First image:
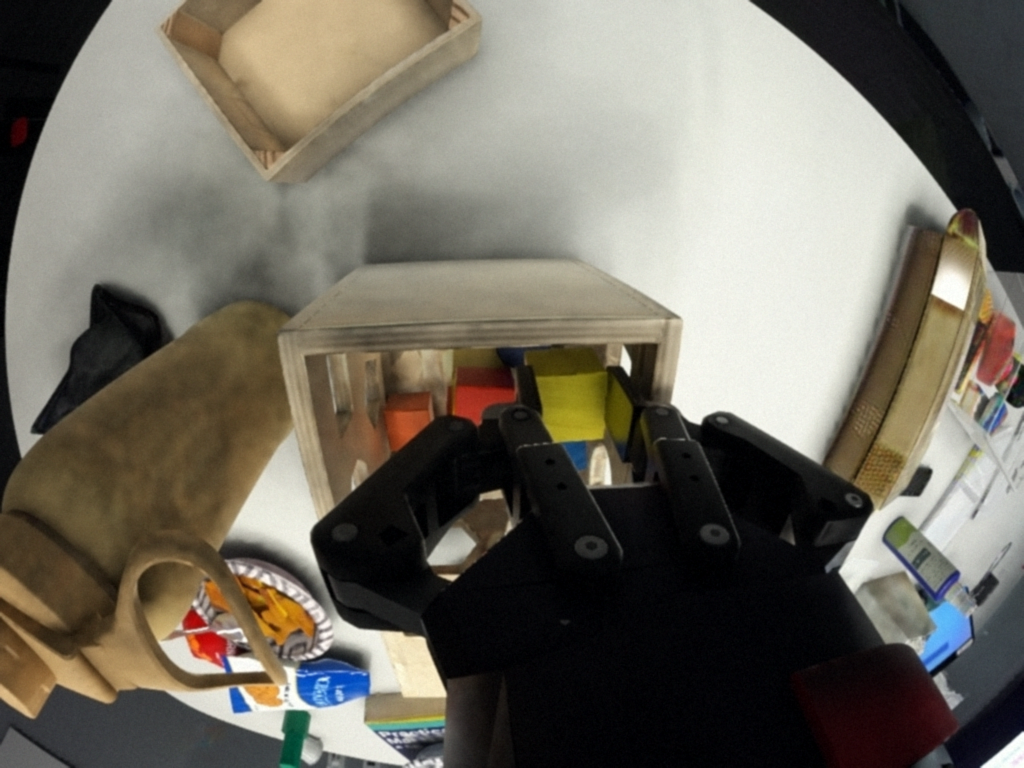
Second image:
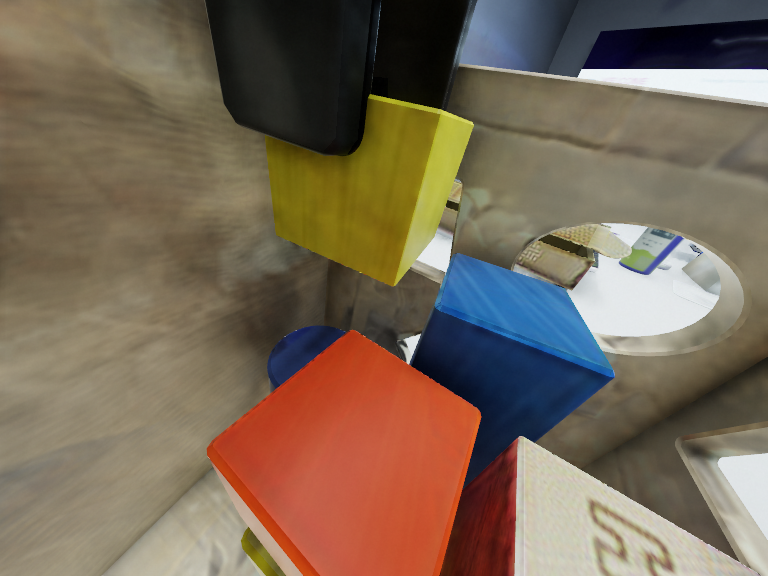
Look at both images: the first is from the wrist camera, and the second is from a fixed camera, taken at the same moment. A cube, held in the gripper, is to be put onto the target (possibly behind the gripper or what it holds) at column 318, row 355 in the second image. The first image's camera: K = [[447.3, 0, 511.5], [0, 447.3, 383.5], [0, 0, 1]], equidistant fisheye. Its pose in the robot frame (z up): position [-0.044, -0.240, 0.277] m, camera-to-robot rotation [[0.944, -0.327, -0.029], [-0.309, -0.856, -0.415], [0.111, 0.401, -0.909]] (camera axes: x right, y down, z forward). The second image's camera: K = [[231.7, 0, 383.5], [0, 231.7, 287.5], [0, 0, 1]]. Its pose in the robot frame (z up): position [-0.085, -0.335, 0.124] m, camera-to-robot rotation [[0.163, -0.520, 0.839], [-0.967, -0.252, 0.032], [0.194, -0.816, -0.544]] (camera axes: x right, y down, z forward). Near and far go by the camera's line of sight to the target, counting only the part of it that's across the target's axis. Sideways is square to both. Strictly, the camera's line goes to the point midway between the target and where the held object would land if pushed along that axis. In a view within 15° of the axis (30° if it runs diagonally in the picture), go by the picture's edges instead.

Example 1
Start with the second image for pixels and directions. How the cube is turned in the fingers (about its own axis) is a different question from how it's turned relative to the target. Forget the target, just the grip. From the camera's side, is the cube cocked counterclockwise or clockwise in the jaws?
counterclockwise
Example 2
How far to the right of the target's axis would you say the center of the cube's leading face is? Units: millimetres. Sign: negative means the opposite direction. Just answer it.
8.8
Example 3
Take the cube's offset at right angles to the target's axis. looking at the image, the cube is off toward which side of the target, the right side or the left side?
the right side
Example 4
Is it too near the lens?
No
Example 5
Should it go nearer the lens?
Yes
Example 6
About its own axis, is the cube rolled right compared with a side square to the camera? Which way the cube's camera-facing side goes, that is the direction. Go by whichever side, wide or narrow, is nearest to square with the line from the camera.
No
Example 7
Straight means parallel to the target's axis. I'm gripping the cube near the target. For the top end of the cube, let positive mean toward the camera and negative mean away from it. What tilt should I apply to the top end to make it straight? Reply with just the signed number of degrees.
-4
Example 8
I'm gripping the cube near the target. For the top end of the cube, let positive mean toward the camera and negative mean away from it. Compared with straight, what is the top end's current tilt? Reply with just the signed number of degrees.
4
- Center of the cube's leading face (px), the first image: (558, 379)
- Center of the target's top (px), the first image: (523, 344)
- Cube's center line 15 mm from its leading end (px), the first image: (563, 395)
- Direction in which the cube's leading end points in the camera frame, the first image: [-0.04, -0.42, 0.91]
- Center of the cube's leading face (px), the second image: (364, 237)
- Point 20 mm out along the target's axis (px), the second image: (321, 306)
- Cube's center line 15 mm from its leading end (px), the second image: (374, 173)
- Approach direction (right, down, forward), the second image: [-0.19, 0.82, 0.54]
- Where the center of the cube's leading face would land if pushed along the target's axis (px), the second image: (348, 342)
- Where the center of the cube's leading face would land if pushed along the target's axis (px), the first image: (543, 350)
